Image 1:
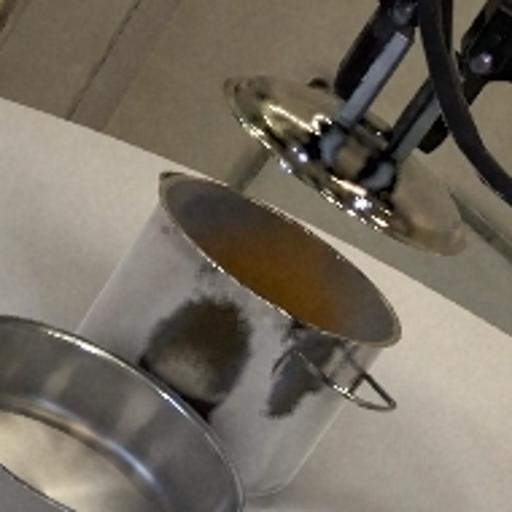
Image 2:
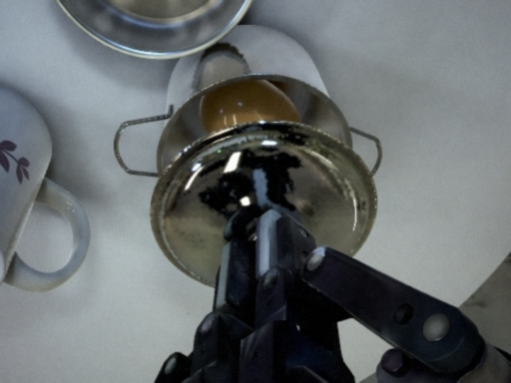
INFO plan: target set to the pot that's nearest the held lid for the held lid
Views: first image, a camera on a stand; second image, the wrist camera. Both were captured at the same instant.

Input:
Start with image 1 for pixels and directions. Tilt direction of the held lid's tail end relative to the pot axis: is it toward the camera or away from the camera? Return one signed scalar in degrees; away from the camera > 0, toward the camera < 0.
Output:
-2
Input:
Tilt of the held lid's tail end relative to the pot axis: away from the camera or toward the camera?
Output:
Toward
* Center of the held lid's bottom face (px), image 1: (347, 164)
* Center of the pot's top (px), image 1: (283, 258)
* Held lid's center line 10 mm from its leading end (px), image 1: (364, 140)
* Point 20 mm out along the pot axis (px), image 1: (315, 210)
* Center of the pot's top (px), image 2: (256, 164)
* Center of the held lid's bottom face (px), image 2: (264, 219)
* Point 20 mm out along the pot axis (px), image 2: (260, 190)
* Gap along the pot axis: 39.0 mm
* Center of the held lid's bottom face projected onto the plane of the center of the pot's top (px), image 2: (255, 165)
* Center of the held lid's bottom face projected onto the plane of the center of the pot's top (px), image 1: (284, 259)
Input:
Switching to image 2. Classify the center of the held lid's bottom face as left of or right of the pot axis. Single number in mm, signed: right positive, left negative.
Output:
-0.4
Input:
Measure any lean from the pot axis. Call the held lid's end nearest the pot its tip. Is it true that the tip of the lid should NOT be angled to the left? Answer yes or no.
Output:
no
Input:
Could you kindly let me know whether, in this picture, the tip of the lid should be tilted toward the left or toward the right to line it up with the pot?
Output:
The tip should be tilted toward the left.
